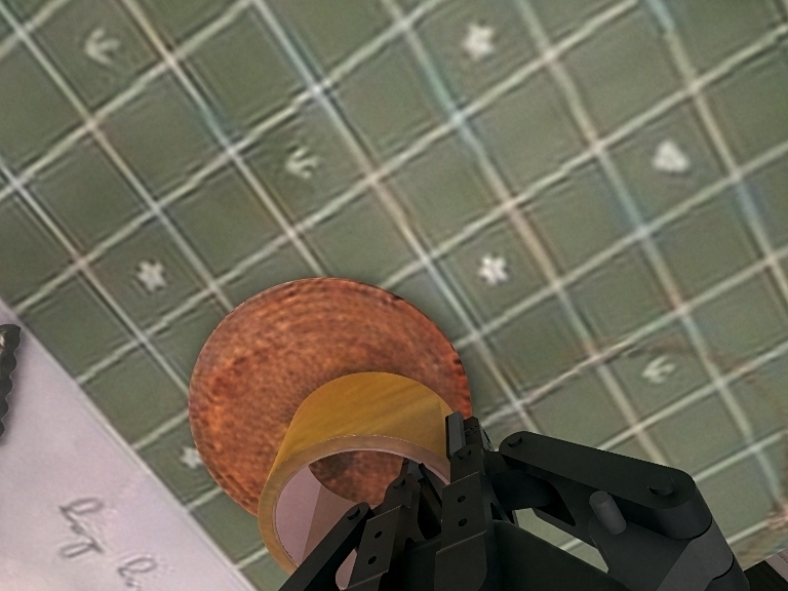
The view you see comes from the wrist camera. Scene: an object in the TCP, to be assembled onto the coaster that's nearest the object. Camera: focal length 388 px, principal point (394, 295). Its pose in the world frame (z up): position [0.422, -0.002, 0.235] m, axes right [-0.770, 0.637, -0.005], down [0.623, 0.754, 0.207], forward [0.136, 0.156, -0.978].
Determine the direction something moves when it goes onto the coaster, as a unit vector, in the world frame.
[0.00, 0.00, -1.00]
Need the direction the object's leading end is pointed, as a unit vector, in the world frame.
[-0.09, -0.08, -0.99]
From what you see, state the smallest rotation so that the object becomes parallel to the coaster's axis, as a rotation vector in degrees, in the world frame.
[5, -5, 0]
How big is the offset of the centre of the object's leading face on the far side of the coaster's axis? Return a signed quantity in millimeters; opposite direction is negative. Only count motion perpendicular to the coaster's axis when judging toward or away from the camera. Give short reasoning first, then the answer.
Leading end at (375, 448), coaster at (329, 419)
Gap along the axis ≈ 11.5 mm
Pushed straight on, it lands at (376, 436)
Its miss has a component of 7.4 px away from the camera
Scale that way ≈ 1.65 px/mm
Offset = 7.4 / 1.65 = 4.5 mm
So: 4.5
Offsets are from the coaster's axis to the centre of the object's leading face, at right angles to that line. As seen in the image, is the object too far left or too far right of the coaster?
Too far right
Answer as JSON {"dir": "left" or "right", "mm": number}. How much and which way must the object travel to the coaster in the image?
{"dir": "left", "mm": 26.9}
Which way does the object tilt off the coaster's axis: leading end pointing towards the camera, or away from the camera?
Towards
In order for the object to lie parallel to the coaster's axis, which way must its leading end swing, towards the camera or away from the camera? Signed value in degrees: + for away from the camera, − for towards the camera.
7
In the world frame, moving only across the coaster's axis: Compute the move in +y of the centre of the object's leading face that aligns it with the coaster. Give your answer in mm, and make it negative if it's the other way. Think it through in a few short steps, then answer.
Move right ≈ -26.9 mm, along [-0.63, 0.78, 0.00]
Move away from the camera ≈ -4.5 mm, along [0.78, 0.63, 0.00]
y: -26.9 × 0.78 + -4.5 × 0.63 = -23.8 mm
So: -23.8
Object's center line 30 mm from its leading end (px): (371, 495)
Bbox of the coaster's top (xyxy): [188, 281, 470, 538]
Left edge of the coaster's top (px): (188, 393)
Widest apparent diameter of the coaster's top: 283 px
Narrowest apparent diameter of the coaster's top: 256 px
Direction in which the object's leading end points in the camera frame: [0.02, -0.32, 0.95]
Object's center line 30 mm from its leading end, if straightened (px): (371, 488)
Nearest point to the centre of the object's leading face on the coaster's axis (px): (325, 431)
